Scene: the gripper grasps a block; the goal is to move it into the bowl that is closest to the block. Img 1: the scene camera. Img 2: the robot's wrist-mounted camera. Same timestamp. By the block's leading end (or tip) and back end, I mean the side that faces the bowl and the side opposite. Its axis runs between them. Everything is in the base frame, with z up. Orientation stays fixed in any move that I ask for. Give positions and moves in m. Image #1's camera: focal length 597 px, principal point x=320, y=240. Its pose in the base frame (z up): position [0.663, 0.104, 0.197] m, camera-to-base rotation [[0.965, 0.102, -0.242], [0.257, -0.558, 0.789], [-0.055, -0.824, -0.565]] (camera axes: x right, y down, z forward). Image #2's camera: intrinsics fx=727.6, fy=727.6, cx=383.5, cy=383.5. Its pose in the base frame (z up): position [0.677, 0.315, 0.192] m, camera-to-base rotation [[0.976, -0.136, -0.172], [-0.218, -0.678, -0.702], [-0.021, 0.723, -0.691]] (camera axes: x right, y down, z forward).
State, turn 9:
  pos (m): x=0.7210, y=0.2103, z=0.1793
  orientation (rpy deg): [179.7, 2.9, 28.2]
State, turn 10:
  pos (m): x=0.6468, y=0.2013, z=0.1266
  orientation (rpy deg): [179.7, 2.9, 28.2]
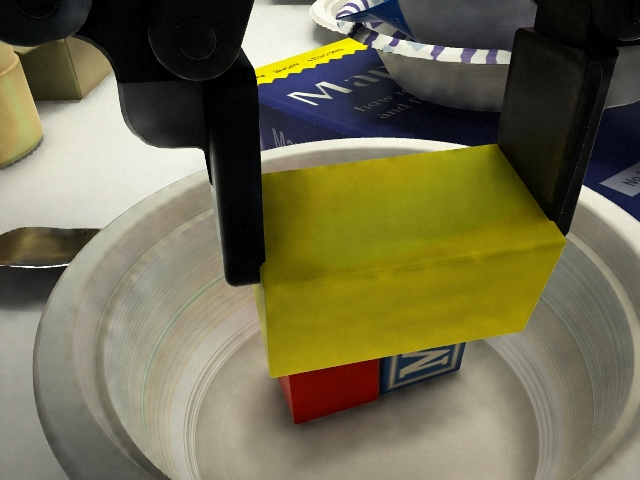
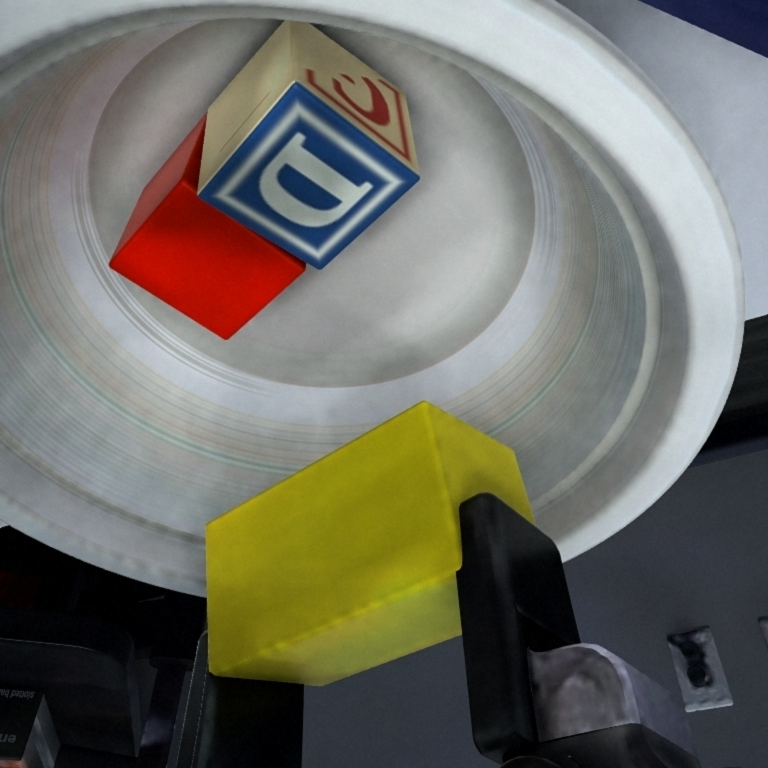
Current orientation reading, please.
[179.7, 2.9, 28.2]

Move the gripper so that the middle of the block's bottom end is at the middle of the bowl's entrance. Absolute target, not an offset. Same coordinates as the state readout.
x=0.6377, y=0.2185, z=0.1207

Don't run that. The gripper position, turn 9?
x=0.7210, y=0.2103, z=0.1793

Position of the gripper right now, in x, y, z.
x=0.6468, y=0.2013, z=0.1266

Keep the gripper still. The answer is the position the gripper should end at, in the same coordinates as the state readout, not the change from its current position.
x=0.6468, y=0.2013, z=0.1266
